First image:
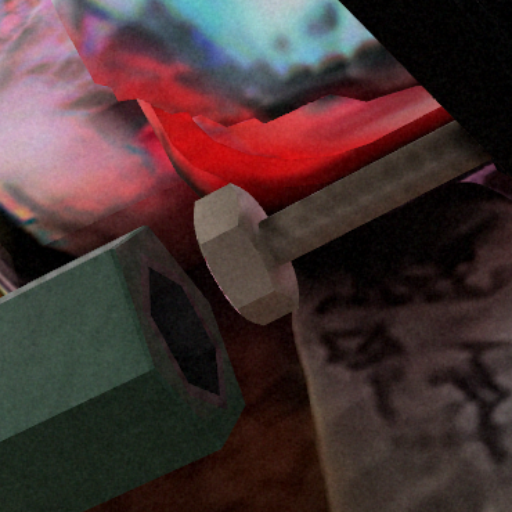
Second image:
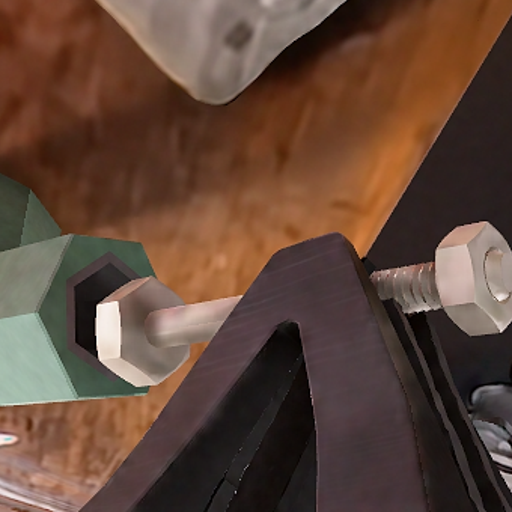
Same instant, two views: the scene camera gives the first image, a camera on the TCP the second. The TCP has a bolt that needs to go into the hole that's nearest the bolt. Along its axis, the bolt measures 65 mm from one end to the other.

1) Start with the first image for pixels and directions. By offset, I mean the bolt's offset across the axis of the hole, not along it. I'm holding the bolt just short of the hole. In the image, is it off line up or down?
up
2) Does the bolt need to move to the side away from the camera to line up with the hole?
Yes
